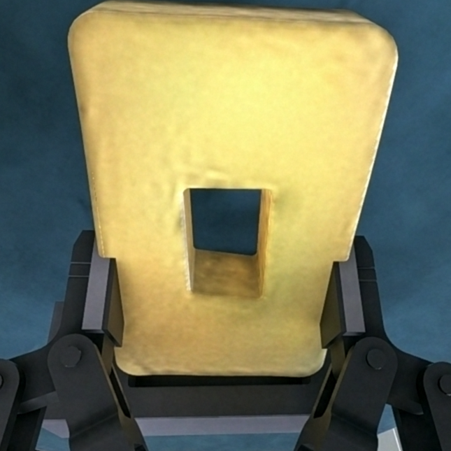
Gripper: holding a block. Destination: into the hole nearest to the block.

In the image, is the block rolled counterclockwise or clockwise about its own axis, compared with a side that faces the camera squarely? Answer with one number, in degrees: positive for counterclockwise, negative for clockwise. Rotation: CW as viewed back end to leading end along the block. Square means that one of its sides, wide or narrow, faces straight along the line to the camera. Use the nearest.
2

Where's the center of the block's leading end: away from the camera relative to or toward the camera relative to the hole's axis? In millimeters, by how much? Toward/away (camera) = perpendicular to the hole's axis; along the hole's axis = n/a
Toward, 4.4 mm

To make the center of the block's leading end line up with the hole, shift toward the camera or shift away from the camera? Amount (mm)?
Away, 4.4 mm

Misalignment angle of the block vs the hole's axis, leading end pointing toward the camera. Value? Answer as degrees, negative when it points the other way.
23

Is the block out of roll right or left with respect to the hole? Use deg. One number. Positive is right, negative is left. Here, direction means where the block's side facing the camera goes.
-1
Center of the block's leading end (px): (220, 351)
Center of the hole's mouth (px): (219, 353)
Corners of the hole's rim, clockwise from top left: (133, 324), (304, 323), (311, 384), (127, 387)
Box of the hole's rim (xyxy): [127, 323, 311, 387]
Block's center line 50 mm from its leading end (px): (225, 241)
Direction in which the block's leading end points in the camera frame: [-0.04, 0.82, 0.57]
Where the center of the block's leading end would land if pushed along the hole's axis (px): (219, 364)
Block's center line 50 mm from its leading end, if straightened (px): (223, 294)
